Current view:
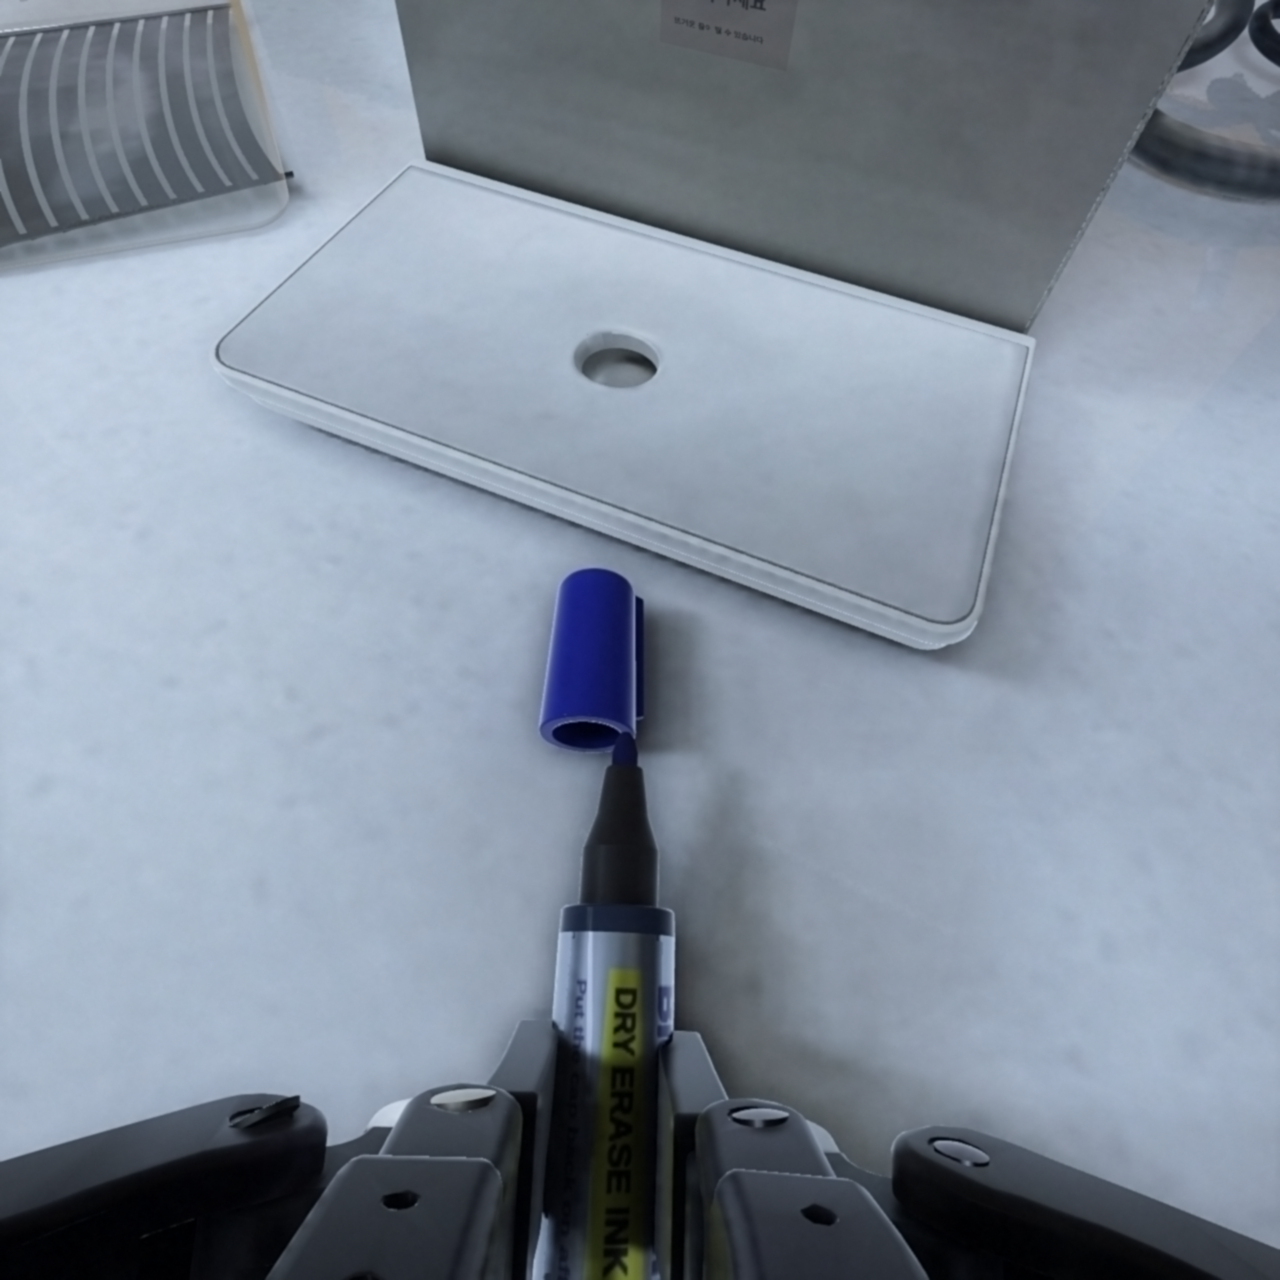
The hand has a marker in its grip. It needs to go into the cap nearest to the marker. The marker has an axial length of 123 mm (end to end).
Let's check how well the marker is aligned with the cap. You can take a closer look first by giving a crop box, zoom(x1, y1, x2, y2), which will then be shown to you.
zoom(420, 630, 730, 940)
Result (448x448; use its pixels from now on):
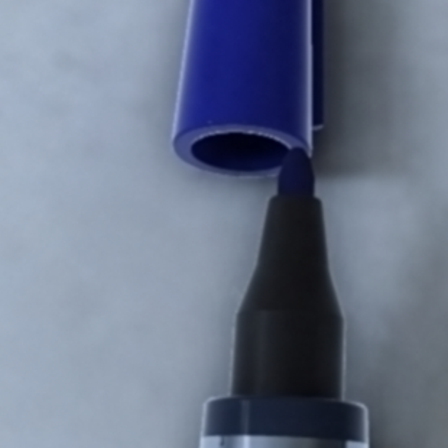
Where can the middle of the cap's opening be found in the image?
[241, 152]
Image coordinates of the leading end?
[297, 146]
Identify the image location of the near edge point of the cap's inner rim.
[241, 131]
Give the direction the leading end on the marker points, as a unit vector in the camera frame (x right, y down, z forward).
[0.04, -0.91, 0.42]
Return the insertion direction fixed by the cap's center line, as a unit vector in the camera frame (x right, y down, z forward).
[0.03, -0.87, 0.50]
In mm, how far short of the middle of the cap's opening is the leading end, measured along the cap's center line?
2.8 mm
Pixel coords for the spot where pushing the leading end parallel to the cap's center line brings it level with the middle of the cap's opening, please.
[298, 126]
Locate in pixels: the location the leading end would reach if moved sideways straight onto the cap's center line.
[240, 171]
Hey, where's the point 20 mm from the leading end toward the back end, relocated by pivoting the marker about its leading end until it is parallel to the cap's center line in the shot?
[291, 306]
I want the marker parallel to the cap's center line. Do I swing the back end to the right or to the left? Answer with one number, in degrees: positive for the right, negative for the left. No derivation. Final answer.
0
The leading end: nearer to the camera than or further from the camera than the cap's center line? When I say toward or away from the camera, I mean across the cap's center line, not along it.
Nearer
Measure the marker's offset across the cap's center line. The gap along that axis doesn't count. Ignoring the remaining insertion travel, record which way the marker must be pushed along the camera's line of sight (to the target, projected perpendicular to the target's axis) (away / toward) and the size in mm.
Away, 9.4 mm
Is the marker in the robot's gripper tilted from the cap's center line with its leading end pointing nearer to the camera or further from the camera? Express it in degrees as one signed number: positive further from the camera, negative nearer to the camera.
-5
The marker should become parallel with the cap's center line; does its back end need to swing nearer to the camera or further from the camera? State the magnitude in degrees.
Nearer, 5°
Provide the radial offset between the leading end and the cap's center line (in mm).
11.8 mm
